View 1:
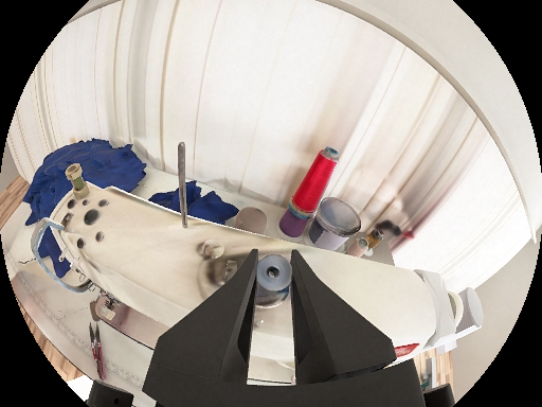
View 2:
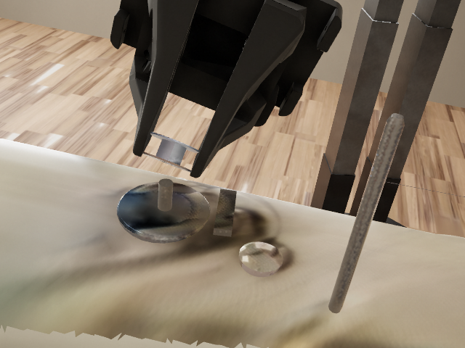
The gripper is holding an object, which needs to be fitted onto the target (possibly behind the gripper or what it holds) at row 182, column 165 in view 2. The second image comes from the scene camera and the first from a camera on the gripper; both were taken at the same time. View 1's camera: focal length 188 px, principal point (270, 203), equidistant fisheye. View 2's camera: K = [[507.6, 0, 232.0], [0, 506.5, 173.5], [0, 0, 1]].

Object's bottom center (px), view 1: (274, 270)
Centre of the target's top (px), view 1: (270, 275)
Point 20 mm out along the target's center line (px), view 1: (279, 261)
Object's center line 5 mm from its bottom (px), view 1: (274, 272)
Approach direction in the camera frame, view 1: [-0.27, 0.70, 0.66]
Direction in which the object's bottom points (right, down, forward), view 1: [0.00, 0.20, 0.98]
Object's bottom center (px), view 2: (166, 163)
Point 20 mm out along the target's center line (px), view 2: (168, 138)
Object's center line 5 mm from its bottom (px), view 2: (171, 150)
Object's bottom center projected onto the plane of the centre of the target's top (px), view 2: (165, 181)
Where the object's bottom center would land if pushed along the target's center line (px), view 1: (270, 276)
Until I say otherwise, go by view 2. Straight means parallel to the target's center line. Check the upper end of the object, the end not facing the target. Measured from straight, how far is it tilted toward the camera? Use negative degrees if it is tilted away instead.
-34°
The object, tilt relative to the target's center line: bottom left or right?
Left
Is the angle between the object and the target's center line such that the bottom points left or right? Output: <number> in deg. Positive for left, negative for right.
+19
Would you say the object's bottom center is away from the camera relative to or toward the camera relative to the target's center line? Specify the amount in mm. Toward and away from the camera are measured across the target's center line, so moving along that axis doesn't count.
Away, 0.9 mm
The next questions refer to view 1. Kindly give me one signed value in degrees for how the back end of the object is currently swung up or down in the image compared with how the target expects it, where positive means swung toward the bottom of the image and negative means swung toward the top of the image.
+35°
